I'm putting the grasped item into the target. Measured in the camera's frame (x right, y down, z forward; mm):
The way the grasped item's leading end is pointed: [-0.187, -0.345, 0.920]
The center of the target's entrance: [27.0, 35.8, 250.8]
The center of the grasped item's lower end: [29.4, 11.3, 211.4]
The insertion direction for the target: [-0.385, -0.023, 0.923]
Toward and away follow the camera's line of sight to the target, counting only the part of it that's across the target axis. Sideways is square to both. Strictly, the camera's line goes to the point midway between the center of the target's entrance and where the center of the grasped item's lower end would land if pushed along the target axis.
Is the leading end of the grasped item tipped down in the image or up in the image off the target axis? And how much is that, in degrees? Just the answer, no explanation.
Up, 21.0 degrees
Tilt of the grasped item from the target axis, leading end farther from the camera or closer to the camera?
Farther
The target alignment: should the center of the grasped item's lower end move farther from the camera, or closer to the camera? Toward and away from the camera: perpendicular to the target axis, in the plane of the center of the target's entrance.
Farther
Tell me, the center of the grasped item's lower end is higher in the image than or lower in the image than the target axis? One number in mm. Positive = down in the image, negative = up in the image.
-21.5
